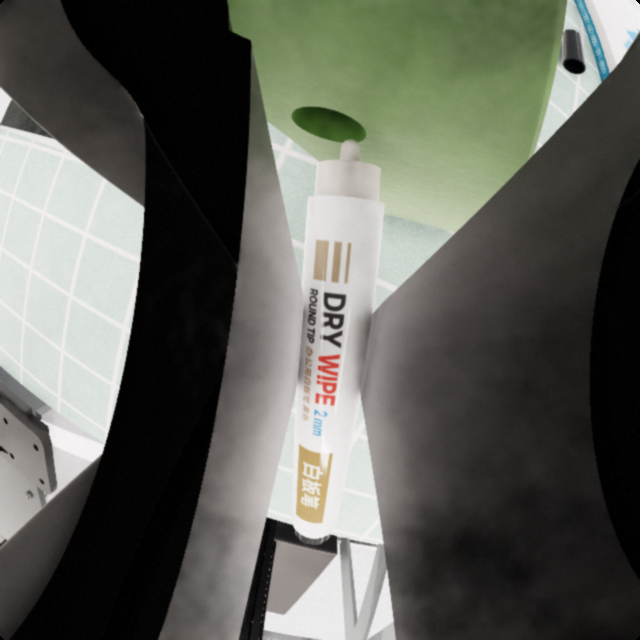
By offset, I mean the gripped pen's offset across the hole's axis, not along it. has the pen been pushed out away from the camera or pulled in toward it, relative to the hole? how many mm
pulled in toward the camera, 3 mm
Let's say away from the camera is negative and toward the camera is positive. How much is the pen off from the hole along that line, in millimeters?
+3 mm
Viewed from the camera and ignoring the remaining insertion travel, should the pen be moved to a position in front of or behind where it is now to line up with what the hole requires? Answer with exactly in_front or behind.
behind
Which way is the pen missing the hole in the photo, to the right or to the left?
It's missing it to the right.
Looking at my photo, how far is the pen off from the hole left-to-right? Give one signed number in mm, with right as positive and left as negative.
+5 mm
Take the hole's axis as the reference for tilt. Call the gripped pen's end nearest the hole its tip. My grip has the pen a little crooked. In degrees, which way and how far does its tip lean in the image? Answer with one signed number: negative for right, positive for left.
13°
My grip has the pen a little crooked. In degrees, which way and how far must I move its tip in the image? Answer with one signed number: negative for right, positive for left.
-13°
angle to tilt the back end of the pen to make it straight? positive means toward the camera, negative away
+5°
